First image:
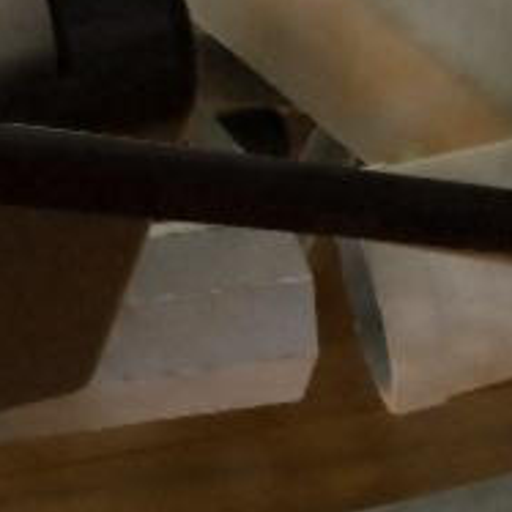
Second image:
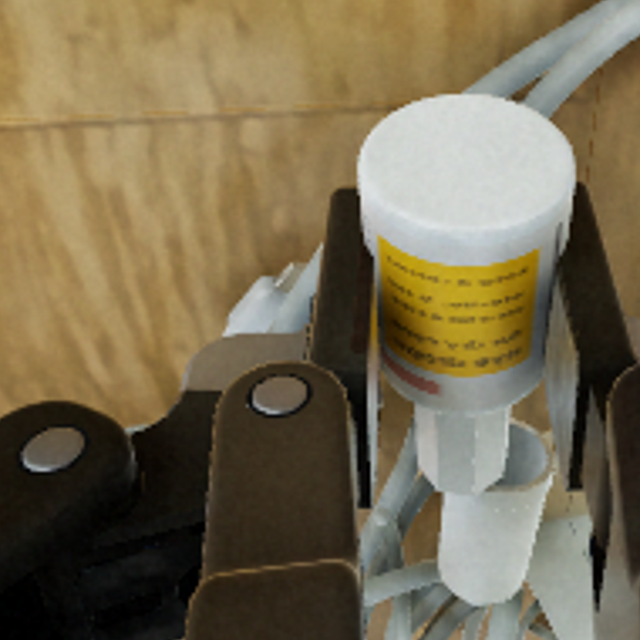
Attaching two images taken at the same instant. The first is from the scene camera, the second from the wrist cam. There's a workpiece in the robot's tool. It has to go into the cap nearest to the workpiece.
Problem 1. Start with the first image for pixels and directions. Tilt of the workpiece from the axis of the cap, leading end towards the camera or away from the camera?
Away
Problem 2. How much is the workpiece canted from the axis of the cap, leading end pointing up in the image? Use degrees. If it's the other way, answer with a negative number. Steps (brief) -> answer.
Leading end at [280, 305]
10 mm back along its center line: [158, 321]
If it were straight, that would be at [153, 337]
The difference has a component of 14.1 px up in the image
At about 13.17 px/mm, that's 14.1 / 13.17 = 1.1 mm
Its tail end leans asin(1.1 / 10) = 6° that way, so its leading end points down in the image
So: -6
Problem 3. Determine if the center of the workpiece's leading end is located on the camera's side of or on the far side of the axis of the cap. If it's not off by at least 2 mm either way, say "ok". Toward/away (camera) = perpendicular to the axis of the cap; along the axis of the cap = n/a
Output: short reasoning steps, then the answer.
The first image: leading end at [280, 305], cap at [362, 295]
The second image: leading end at [462, 455], cap at [501, 452]
Let g be the gap along the axis, d the offset away from the first image's camera, and s the offset downward in the first image
s ≈ -0.9 mm
In the first image it looks 6.3 mm out along the axis: 0.99 g + 0.12 d = 6.3
In the second image it looks -6.1 mm across the axis (right is positive): 0.55 d - 0.84 s = -6.1
Solving: g = 7.9 mm, d = -12.5 mm
So: Camera's side
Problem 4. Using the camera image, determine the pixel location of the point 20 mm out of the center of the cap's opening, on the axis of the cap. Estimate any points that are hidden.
[115, 358]
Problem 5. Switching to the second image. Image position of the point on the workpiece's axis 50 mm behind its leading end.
[466, 243]
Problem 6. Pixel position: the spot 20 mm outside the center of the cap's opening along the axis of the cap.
[516, 362]
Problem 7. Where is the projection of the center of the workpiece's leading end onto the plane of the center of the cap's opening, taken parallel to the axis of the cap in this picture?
[457, 490]
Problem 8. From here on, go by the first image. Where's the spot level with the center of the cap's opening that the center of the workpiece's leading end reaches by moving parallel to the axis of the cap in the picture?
[379, 279]
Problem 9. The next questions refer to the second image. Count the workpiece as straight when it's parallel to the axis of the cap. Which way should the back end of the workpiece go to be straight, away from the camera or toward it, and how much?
Away from the camera, 16 degrees.
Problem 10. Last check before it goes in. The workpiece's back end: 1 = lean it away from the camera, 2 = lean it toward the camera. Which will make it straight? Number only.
1
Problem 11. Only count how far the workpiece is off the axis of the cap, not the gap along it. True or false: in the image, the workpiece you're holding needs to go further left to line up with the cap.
False
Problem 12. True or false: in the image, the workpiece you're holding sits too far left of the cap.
True
